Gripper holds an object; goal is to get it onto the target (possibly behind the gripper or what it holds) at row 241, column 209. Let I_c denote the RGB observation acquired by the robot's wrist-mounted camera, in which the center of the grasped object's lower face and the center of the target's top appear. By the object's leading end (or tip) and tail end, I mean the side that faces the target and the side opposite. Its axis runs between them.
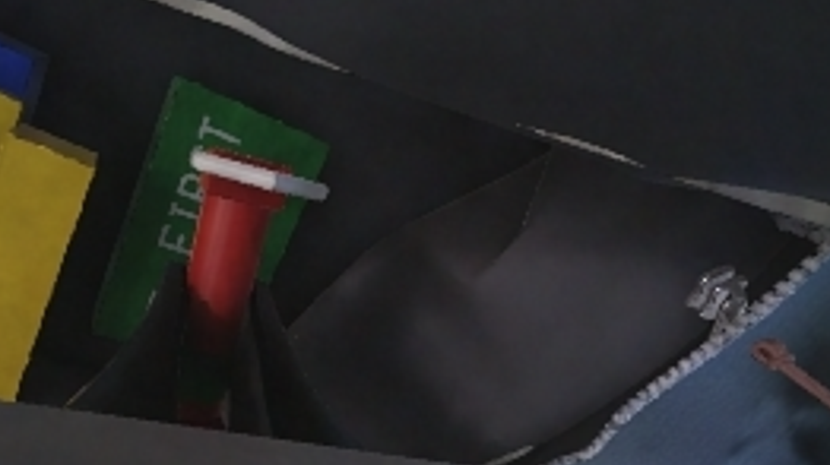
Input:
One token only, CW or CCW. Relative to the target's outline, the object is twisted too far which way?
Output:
CCW

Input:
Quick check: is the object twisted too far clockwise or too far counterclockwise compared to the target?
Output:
counterclockwise

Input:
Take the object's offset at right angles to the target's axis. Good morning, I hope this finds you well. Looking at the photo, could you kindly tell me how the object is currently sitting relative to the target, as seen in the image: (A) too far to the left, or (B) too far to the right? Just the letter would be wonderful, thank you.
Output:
A

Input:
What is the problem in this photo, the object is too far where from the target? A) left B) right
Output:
A

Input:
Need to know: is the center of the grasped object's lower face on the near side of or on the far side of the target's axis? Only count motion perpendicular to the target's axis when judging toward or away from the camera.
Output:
far side

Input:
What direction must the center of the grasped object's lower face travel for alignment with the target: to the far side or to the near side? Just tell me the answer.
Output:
near side

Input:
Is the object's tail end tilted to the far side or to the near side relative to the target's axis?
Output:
near side

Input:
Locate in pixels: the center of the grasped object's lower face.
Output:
(209, 298)

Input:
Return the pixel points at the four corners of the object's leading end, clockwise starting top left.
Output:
(206, 146), (277, 165), (212, 428), (147, 419)

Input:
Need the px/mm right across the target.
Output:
2.7

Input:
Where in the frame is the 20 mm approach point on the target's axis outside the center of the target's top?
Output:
(217, 259)

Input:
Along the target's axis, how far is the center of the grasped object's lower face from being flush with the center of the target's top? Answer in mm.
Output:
Can't tell exactly from this far: probably 18 to 41 mm. A closer look would settle it.

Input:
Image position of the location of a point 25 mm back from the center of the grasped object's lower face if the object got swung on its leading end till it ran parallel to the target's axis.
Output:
(222, 333)

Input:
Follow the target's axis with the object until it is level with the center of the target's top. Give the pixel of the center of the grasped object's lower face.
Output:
(195, 259)
